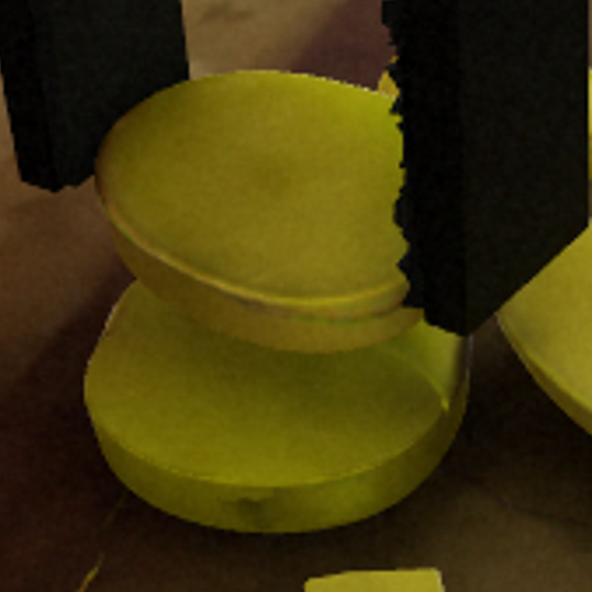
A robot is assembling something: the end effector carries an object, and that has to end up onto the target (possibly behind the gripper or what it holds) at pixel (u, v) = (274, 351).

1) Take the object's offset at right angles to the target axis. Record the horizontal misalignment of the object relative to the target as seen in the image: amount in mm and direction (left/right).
3.5 mm right

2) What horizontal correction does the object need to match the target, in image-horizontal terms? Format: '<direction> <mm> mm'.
left 3.5 mm

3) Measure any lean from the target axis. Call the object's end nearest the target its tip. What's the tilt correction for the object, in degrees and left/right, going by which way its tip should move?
2° left

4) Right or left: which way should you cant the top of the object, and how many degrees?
Right, 2 degrees

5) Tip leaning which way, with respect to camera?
Away from the camera.

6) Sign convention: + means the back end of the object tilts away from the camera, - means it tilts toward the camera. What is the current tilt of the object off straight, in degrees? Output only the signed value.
-4

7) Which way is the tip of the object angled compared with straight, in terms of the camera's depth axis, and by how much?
Away from the camera, 4°

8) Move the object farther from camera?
No

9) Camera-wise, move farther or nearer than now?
Nearer
